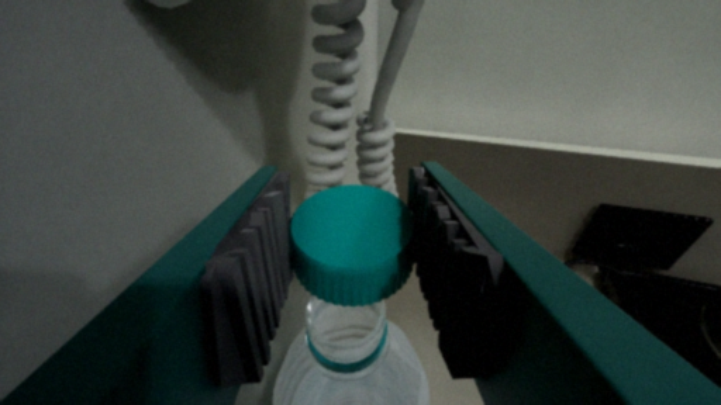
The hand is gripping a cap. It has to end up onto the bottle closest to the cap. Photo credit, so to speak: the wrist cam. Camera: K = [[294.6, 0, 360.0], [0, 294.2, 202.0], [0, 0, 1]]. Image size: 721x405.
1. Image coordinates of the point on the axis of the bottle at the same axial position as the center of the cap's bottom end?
(340, 239)
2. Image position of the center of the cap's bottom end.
(353, 253)
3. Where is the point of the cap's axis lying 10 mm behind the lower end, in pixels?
(352, 225)
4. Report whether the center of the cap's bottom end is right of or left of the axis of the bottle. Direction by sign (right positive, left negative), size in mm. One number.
3
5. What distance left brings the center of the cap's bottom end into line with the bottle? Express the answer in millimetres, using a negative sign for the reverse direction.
3
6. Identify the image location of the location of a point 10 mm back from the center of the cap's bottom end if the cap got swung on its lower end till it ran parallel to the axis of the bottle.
(352, 225)
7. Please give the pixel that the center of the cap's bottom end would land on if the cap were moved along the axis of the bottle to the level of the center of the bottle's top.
(356, 321)
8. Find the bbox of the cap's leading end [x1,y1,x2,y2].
[292, 214, 414, 307]
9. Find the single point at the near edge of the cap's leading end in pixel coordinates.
(357, 307)
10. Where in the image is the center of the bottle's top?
(345, 308)
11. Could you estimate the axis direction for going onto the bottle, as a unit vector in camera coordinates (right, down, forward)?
[0.01, 0.79, 0.61]
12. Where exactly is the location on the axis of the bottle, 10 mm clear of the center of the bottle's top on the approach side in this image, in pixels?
(344, 290)
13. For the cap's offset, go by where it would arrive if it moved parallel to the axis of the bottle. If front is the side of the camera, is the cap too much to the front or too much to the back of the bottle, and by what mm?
Too much to the front, 5 mm.
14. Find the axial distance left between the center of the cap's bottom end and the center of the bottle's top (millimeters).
33 mm
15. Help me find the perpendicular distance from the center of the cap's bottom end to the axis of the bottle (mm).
6 mm
